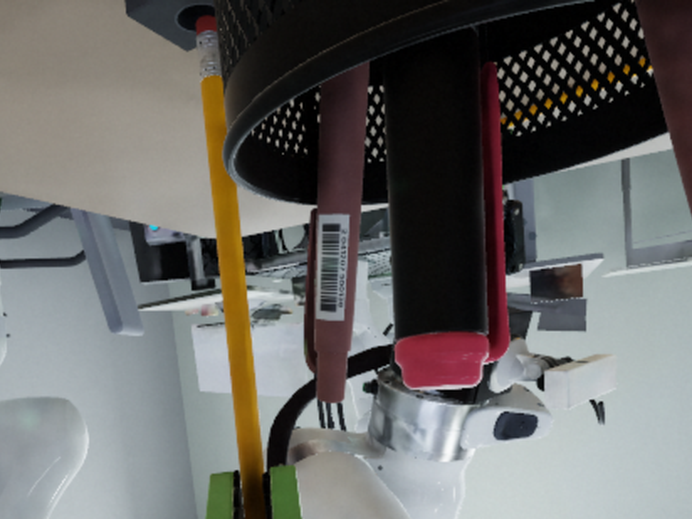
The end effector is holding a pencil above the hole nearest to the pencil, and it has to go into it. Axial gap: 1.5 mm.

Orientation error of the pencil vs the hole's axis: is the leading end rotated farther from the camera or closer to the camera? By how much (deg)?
4 degrees farther
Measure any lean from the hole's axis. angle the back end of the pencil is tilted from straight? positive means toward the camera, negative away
+4°
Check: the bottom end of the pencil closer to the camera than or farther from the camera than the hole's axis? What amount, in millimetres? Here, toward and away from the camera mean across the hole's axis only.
1 mm closer
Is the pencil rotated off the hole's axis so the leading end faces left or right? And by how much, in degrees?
1 degree right
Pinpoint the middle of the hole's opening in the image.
(199, 18)
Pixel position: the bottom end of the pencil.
(207, 21)
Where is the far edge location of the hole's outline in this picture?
(201, 31)
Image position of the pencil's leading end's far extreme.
(207, 29)
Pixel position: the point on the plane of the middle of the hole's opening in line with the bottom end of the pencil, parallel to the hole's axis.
(206, 16)
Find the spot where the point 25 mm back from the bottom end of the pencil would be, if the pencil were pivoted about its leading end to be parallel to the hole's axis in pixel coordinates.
(217, 114)
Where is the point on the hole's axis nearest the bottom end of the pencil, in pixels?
(200, 24)
